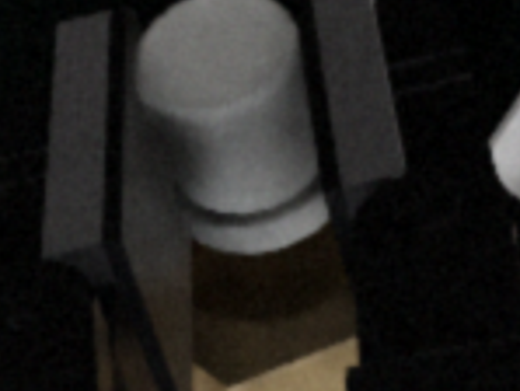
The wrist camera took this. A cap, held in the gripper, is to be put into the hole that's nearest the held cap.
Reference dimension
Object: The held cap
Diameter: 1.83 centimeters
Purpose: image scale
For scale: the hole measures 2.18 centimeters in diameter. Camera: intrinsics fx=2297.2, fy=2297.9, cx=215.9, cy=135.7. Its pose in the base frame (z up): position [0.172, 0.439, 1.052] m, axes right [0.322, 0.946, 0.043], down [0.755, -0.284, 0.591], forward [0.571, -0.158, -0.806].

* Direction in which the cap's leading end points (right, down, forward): [0.24, 0.60, 0.77]
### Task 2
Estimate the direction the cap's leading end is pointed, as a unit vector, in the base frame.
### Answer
[0.96, -0.07, -0.25]
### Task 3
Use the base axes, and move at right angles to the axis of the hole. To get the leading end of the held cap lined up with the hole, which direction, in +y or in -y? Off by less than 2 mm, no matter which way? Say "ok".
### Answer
ok
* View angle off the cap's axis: 39°
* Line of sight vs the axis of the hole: 37°
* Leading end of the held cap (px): (261, 175)
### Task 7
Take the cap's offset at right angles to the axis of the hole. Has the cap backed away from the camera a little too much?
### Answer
Yes
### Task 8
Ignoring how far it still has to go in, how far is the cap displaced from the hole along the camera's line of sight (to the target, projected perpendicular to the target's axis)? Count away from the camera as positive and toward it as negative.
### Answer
+3 mm
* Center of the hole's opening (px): (269, 222)
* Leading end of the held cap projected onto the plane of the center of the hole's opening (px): (268, 192)
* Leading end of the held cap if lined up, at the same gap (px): (262, 205)
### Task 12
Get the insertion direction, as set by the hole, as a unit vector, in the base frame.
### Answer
[0.96, -0.06, -0.27]
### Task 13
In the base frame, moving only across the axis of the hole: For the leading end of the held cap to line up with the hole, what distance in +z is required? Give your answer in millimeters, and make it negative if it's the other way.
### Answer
3
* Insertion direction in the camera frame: [0.24, 0.59, 0.77]
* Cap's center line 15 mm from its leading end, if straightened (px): (222, 79)
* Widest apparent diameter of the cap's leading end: 194 px
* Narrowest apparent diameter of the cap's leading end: 150 px
